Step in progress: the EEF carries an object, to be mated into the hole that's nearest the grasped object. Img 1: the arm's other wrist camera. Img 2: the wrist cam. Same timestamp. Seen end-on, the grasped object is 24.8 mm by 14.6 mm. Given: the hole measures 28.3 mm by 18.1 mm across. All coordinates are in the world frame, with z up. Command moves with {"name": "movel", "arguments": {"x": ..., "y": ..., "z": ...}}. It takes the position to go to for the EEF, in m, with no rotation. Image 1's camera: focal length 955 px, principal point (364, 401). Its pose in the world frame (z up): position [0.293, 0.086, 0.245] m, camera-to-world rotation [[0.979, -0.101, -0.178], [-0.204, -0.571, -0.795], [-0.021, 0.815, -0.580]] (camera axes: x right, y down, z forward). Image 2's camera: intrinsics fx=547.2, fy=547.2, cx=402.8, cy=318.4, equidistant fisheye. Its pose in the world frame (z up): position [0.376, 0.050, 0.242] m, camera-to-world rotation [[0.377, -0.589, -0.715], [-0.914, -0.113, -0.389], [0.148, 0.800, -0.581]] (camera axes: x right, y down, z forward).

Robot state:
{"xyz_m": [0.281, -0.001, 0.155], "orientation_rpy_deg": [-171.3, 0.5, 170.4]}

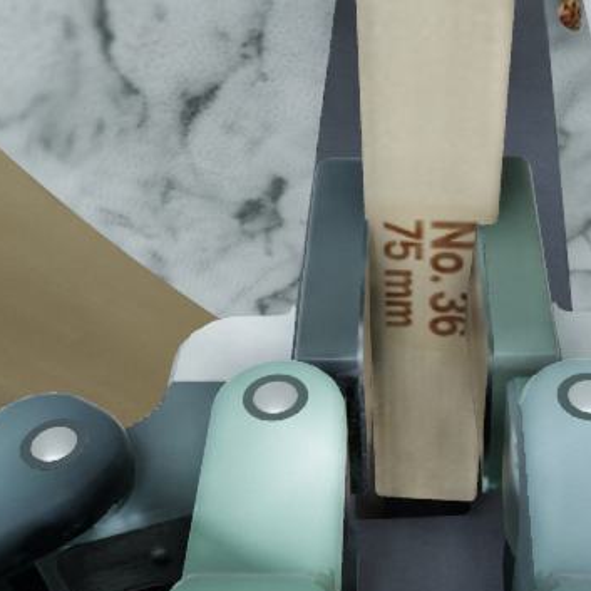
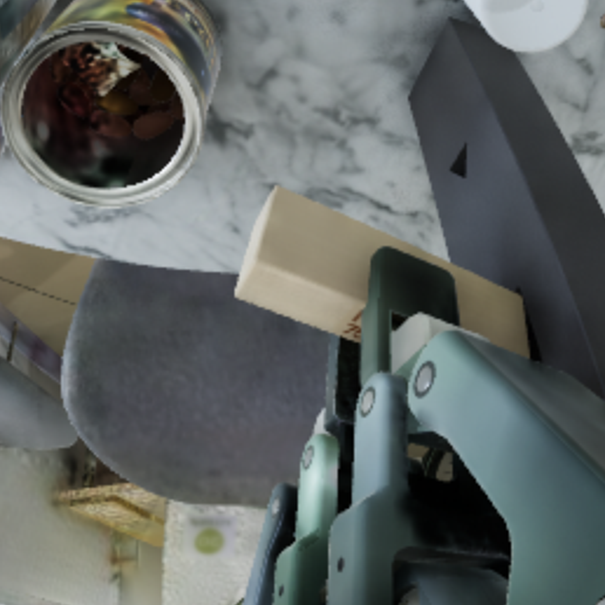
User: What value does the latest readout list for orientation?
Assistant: [-171.3, 0.5, 170.4]

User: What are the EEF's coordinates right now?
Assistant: [0.281, -0.001, 0.155]
